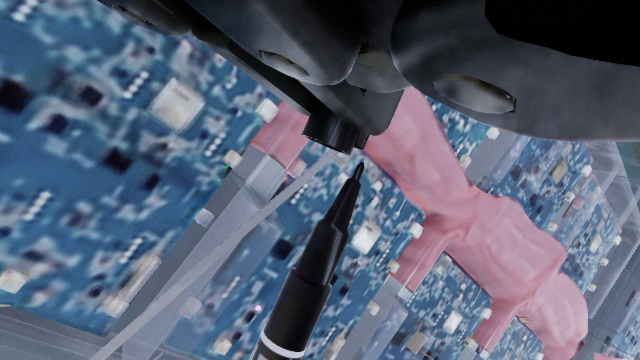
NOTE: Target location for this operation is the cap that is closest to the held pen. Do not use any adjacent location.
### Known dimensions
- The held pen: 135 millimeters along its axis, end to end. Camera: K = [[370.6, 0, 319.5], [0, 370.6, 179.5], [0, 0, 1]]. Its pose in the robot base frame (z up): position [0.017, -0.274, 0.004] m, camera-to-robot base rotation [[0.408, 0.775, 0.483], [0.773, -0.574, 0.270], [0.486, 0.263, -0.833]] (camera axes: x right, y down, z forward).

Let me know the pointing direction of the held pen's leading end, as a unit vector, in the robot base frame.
[-0.55, 0.84, -0.04]

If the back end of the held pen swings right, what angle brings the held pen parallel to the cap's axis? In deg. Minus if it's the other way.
1

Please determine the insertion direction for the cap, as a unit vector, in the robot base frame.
[-0.56, 0.83, -0.03]
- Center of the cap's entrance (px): x=326, y=144
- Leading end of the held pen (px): x=363, y=161
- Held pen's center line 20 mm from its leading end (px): x=323, y=249
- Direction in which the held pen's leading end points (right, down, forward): [0.41, -0.91, -0.01]
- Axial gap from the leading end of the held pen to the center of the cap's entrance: 0.2 mm
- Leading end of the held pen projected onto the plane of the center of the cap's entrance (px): x=363, y=161
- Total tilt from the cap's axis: 1 degree
